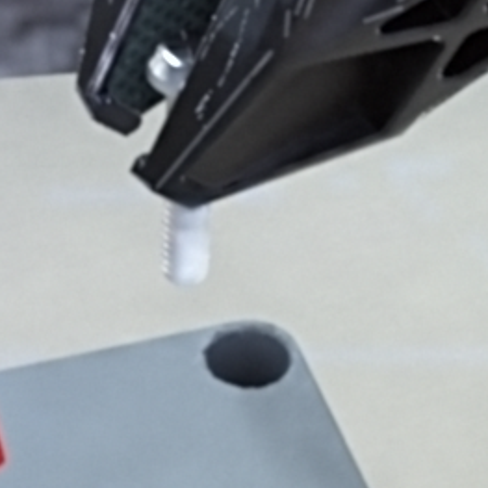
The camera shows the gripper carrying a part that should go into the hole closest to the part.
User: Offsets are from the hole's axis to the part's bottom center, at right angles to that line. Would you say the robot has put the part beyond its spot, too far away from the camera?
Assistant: No
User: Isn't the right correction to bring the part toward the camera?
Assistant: No
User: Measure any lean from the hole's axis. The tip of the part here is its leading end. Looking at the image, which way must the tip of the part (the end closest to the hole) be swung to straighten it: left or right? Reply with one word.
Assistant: right
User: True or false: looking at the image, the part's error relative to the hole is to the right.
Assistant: False
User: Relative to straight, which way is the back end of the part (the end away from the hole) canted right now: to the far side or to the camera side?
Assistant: Far side
